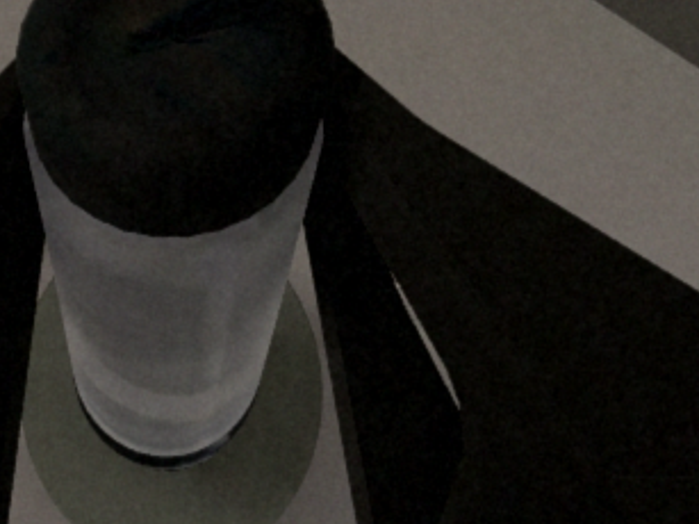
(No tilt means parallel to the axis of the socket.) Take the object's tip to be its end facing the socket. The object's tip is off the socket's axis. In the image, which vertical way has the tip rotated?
Down
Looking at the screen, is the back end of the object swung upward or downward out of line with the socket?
upward
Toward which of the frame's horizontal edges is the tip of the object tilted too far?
Toward the bottom edge
